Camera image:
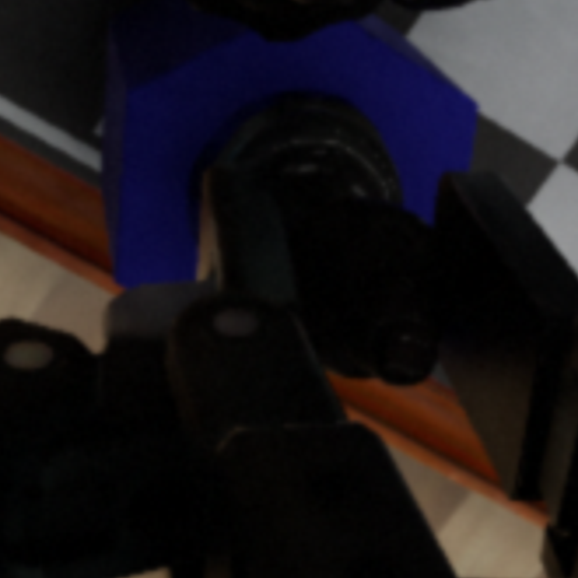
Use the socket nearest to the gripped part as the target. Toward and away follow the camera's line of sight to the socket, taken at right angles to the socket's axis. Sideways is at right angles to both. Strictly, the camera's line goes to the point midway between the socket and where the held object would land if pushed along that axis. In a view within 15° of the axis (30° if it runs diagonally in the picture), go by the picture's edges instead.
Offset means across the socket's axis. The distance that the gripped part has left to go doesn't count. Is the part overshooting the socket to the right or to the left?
right

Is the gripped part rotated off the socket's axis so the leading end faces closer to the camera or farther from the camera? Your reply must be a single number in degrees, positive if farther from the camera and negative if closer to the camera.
7.4

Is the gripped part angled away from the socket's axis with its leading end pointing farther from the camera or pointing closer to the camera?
Farther
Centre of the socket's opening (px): (294, 195)
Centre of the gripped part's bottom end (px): (305, 199)
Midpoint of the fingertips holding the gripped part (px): (346, 239)
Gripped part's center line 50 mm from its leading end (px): (370, 300)
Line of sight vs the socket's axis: 22.5 degrees
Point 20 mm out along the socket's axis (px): (321, 245)
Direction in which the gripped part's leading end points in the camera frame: [-0.02, -0.19, 0.98]
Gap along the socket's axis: 4.6 mm
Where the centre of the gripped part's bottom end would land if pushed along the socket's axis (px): (299, 189)
